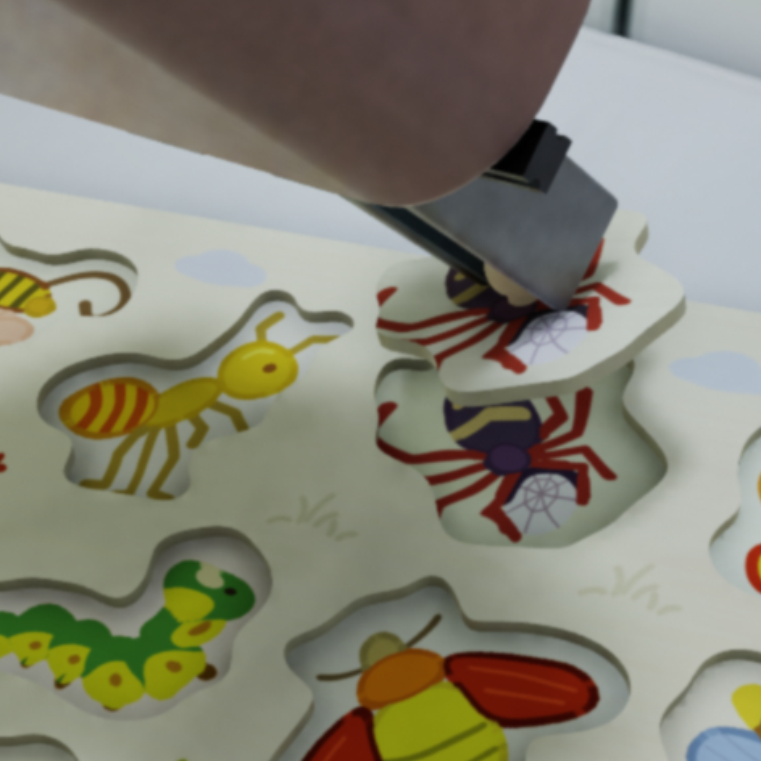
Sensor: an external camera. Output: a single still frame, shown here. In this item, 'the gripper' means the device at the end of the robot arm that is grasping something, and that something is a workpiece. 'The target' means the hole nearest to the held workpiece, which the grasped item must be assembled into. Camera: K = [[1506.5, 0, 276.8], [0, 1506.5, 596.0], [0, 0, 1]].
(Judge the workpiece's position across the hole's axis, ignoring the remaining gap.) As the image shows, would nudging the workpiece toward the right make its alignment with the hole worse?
Yes

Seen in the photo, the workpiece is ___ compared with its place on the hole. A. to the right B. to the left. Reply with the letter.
A

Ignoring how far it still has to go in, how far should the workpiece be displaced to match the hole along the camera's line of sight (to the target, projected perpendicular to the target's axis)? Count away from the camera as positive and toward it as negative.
-4.7 mm

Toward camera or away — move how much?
4.7 mm toward the camera.

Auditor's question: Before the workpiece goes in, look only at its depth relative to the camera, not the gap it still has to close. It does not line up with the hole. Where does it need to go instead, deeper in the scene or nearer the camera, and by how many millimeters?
Nearer the camera, 4.7 mm

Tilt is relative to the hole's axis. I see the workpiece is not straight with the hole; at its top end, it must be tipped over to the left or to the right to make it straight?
It must be tipped to the right.

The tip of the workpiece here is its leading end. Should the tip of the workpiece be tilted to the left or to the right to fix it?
The tip should be tilted to the left.

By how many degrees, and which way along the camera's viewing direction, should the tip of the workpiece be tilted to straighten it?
11° away from the camera

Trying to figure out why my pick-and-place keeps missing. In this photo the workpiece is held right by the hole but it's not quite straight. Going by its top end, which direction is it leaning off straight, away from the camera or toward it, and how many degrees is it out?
Away from the camera, 11°

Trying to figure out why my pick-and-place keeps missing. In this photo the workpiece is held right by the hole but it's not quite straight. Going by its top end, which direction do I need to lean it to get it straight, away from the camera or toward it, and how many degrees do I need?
Toward the camera, 11°
